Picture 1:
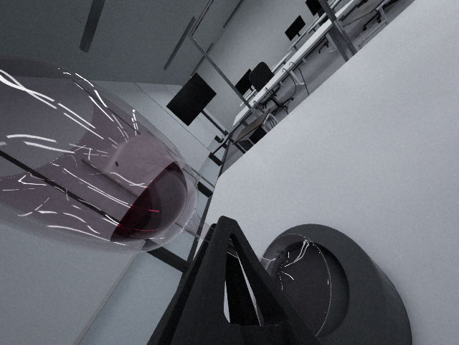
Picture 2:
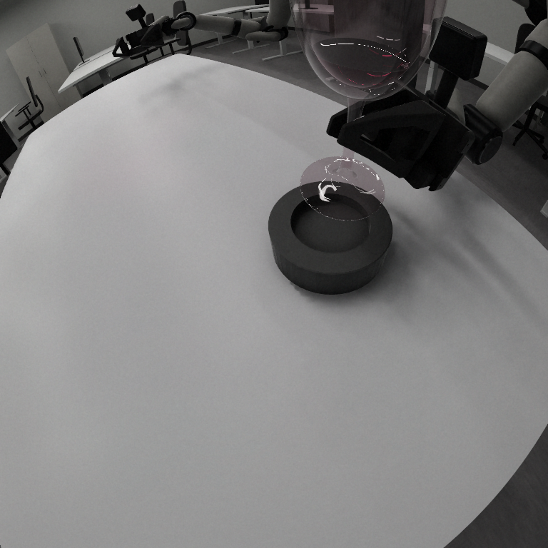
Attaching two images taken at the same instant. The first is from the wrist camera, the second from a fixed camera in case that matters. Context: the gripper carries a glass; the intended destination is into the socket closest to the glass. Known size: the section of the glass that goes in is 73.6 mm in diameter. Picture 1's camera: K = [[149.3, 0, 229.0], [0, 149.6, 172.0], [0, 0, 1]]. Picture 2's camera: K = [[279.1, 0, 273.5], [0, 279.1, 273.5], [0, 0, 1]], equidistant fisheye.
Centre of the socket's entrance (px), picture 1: (302, 279)
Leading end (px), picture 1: (285, 279)
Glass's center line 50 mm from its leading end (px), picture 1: (236, 249)
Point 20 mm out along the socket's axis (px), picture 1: (289, 270)
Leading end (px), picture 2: (342, 187)
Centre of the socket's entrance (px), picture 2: (330, 220)
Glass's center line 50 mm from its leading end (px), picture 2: (350, 141)
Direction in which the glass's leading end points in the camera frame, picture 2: [0.07, 0.42, 0.90]
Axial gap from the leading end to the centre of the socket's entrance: 32.4 mm
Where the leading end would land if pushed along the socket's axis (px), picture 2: (340, 213)
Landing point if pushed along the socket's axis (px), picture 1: (309, 296)
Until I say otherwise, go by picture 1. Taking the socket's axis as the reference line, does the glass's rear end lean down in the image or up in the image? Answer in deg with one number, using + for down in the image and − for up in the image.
4
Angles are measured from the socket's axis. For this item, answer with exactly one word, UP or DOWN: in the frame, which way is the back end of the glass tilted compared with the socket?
DOWN
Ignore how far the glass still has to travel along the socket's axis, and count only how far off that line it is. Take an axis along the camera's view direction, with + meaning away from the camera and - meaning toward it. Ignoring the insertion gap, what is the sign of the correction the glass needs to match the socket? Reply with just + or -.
+
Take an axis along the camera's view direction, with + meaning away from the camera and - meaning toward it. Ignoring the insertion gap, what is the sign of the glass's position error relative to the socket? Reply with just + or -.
-
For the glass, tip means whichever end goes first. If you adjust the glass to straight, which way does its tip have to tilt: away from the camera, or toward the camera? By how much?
Away from the camera, 6 degrees
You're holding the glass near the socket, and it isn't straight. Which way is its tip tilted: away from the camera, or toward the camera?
toward
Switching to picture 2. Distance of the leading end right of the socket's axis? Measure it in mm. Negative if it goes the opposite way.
8.3
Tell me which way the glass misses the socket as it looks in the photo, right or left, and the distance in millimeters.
Right, 8.3 millimeters
